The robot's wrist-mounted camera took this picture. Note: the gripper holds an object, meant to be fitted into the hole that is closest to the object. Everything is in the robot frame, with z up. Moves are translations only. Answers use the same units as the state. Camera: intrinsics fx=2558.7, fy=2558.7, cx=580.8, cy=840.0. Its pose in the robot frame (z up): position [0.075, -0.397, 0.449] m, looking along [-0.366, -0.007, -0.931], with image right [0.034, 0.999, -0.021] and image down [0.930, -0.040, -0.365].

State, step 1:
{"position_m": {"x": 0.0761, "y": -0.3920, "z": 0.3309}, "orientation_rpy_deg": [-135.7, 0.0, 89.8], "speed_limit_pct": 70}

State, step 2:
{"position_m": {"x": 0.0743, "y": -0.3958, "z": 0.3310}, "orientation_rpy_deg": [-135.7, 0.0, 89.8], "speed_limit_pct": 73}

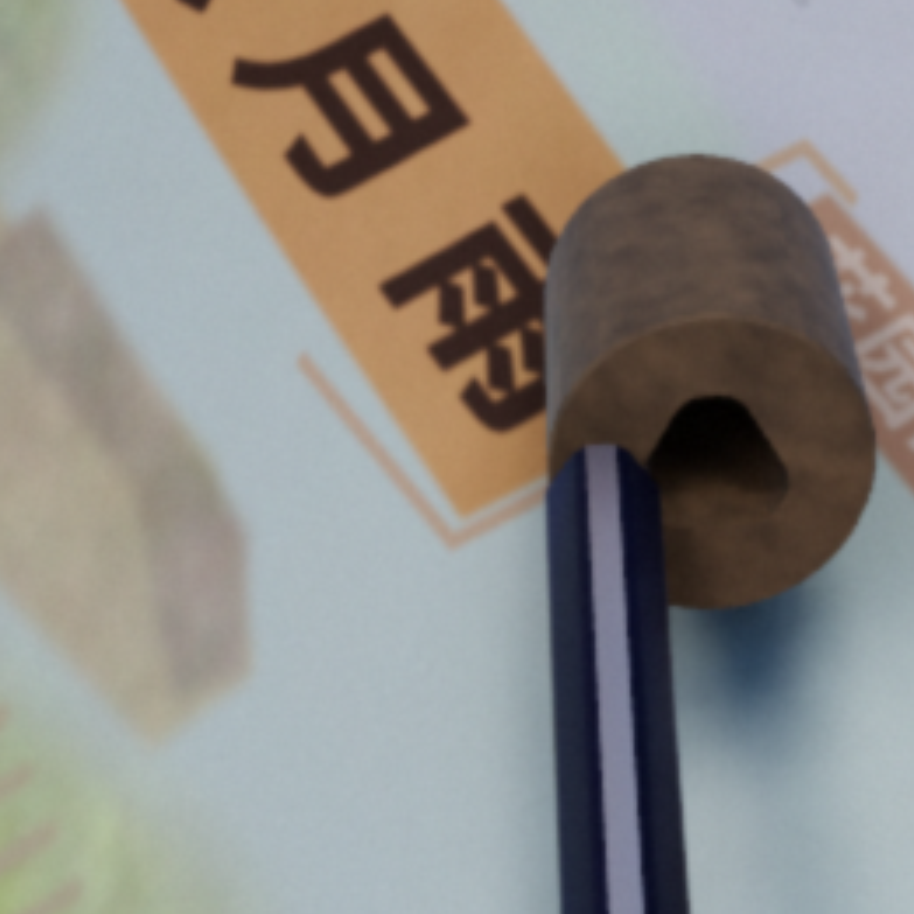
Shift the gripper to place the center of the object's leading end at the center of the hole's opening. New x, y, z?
{"x": 0.0732, "y": -0.3889, "z": 0.3305}

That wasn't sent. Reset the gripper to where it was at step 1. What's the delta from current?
{"x": 0.0018, "y": 0.0038, "z": -0.0001}

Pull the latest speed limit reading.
73%
